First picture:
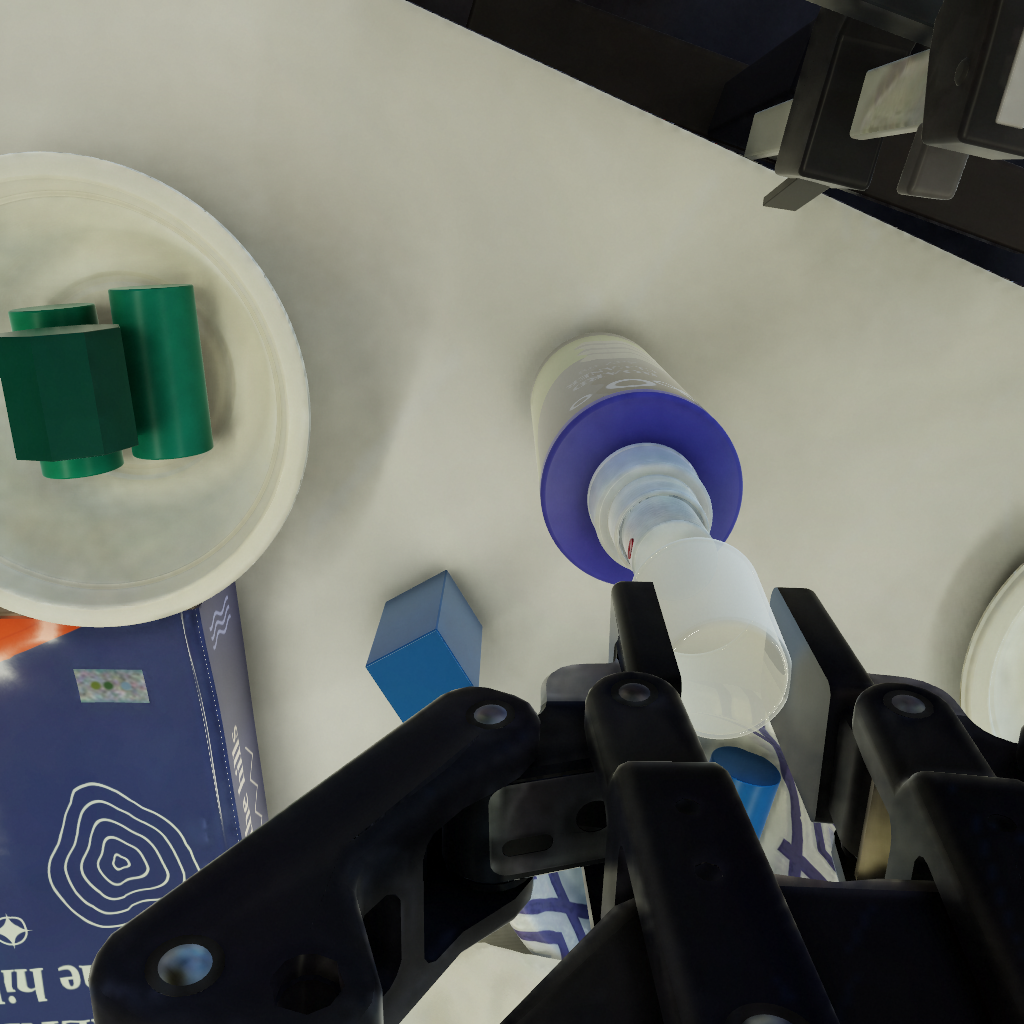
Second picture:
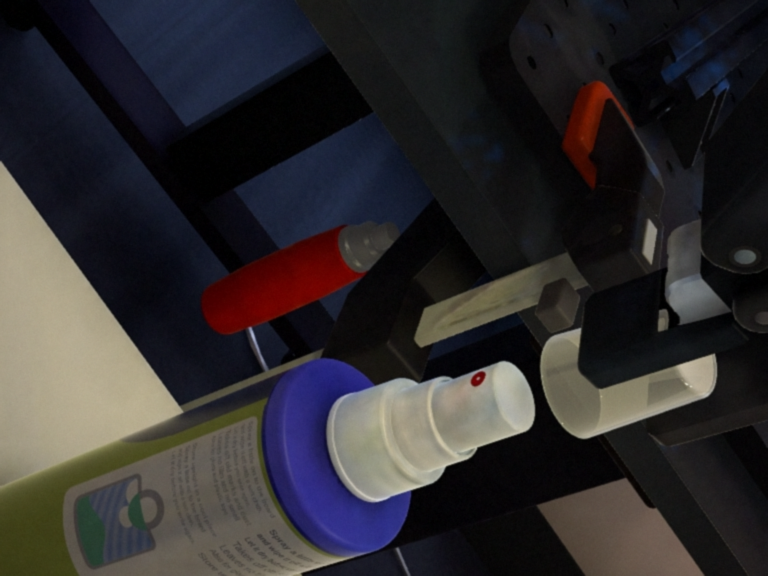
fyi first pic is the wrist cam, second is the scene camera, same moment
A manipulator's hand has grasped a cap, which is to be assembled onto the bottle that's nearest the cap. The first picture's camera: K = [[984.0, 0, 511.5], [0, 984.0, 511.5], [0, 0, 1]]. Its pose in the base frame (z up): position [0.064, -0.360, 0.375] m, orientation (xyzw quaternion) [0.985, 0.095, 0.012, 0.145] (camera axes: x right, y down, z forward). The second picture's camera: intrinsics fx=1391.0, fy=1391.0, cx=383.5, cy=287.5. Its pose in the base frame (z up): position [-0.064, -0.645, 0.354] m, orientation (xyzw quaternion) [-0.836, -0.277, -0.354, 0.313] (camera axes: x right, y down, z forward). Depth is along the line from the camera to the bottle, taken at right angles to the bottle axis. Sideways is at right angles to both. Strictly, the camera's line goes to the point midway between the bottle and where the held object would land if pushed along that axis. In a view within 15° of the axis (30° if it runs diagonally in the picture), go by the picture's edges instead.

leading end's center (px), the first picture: (694, 598)
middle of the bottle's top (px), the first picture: (675, 562)
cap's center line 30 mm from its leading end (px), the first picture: (723, 677)
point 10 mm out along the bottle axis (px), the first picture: (683, 579)
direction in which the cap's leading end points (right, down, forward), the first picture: [0.02, -0.33, 0.94]
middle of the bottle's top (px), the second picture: (515, 395)
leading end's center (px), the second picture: (571, 386)
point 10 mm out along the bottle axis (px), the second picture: (551, 383)
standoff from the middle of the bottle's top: 14.9 mm
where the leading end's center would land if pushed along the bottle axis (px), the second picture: (518, 404)
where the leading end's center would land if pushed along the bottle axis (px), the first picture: (681, 570)

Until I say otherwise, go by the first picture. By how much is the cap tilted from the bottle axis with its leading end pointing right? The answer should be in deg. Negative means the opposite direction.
+2

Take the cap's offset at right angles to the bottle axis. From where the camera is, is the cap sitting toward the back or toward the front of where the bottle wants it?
back

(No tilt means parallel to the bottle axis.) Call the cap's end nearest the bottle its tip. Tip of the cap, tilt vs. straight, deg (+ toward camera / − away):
2°

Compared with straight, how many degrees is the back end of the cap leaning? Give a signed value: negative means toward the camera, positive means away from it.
+2°

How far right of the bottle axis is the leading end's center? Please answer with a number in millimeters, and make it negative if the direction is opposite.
+0.3

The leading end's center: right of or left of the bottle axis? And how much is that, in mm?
right, 0.3 mm
